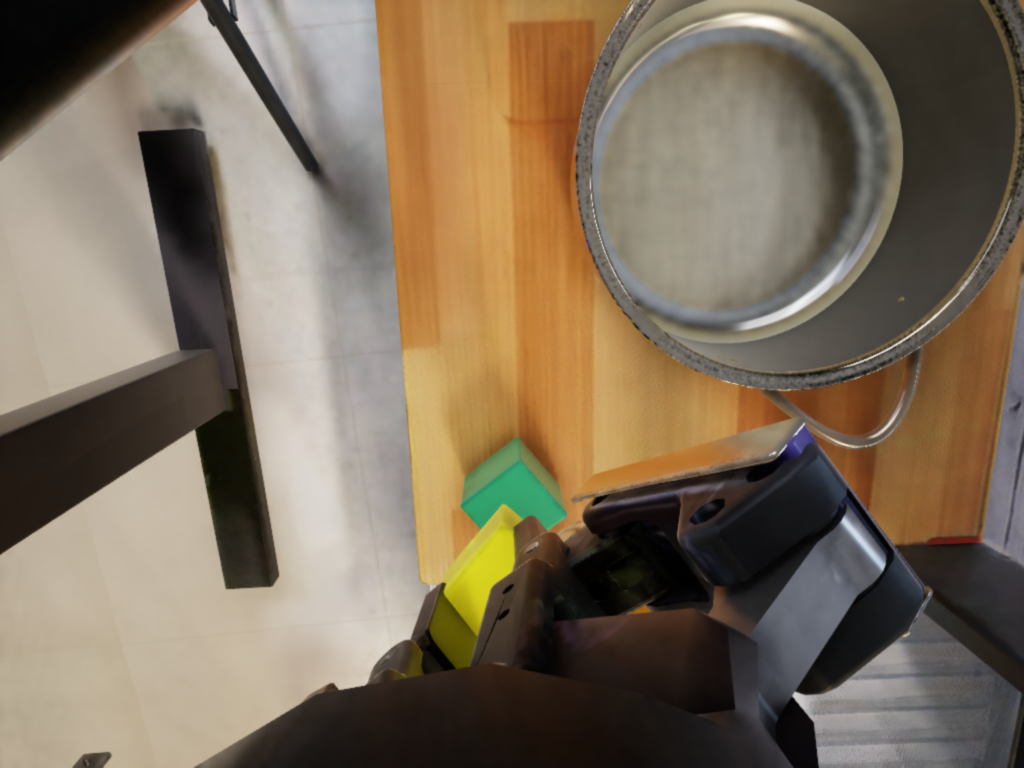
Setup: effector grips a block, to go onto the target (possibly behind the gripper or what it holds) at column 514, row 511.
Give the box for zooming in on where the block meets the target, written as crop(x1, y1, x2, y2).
crop(370, 370, 610, 610)
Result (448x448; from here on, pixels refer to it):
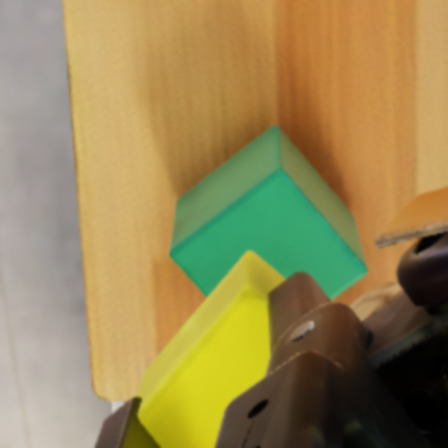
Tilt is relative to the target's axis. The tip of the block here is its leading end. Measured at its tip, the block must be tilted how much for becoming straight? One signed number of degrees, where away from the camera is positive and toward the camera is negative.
-13°
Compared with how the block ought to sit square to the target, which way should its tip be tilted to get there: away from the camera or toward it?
Toward it
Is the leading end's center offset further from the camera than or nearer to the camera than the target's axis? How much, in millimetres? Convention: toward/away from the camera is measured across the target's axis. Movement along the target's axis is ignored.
Further, 4 mm
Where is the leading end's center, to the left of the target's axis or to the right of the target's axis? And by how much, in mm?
Left, 3 mm
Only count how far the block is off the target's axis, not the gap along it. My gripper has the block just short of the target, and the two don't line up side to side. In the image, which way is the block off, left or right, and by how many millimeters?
Left, 3 mm
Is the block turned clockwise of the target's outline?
No.
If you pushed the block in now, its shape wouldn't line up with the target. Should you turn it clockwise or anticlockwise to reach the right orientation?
Turn it clockwise.
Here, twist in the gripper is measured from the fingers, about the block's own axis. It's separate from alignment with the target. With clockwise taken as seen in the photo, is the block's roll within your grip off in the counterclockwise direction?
Yes
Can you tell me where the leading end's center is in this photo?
[259, 364]
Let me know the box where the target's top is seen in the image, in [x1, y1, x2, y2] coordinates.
[167, 168, 369, 356]
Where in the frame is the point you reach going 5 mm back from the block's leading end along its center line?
[258, 373]
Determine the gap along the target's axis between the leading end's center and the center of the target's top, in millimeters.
32 mm
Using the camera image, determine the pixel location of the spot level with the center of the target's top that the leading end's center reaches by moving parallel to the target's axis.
[256, 282]
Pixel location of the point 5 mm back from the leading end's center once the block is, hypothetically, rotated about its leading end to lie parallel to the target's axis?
[259, 379]
